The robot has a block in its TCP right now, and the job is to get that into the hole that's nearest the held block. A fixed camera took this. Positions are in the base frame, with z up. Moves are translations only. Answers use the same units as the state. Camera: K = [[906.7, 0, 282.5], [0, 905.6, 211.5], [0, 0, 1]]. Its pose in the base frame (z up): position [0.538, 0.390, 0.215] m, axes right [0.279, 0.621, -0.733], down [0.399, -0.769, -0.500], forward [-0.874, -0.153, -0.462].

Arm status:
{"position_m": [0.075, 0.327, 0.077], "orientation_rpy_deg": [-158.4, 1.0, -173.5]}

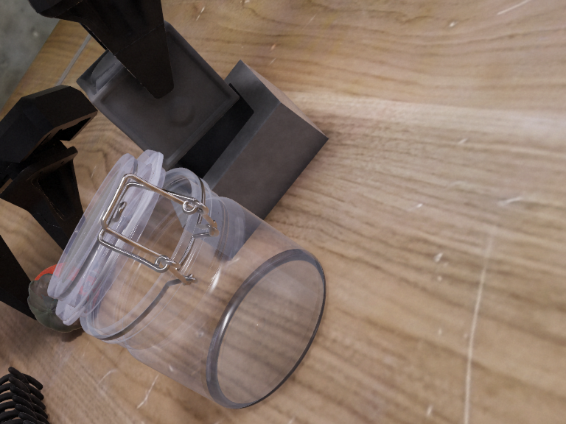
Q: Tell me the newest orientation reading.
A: [-158.4, 1.0, -173.5]
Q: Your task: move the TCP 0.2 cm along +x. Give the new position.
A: [0.077, 0.327, 0.077]
